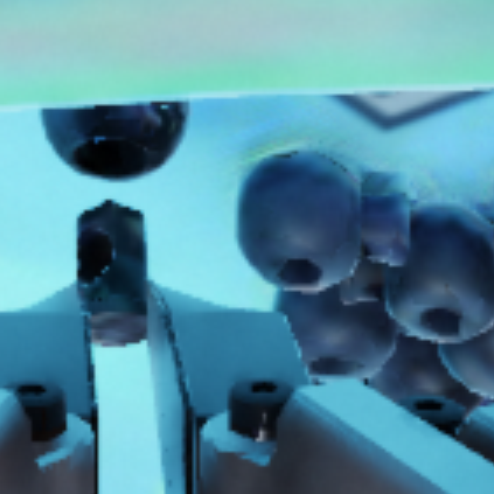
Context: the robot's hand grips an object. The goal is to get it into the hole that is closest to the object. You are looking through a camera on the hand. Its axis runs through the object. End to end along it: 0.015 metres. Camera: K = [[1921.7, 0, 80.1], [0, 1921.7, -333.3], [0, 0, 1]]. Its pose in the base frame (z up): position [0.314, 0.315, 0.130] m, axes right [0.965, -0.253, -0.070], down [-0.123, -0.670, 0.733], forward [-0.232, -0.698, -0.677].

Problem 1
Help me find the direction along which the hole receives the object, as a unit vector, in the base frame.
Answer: [0.00, 0.00, -1.00]
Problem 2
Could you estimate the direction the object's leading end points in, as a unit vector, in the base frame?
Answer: [-0.09, 0.02, -1.00]
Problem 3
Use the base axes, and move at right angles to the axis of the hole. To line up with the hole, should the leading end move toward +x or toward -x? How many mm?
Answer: +x, 1.3 mm
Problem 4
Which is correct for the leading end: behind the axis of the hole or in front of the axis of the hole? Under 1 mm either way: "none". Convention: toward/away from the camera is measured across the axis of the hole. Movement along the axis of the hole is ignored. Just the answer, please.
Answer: behind
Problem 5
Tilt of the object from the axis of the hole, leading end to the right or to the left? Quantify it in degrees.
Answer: left, 5°
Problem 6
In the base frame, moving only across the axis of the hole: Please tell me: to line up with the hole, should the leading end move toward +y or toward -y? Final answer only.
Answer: +y
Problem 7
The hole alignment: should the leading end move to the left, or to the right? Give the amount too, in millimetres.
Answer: left, 0.2 mm
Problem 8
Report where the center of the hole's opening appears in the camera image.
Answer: [111, 157]
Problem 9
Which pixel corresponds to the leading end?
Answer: [109, 204]
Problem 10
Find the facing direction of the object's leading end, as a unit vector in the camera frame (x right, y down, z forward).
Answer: [-0.02, -0.73, 0.68]
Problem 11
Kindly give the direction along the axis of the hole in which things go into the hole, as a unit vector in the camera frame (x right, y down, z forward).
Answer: [0.07, -0.73, 0.68]
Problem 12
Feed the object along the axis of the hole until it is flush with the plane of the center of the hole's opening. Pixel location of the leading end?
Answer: [111, 179]
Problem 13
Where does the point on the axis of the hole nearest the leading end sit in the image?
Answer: [109, 182]
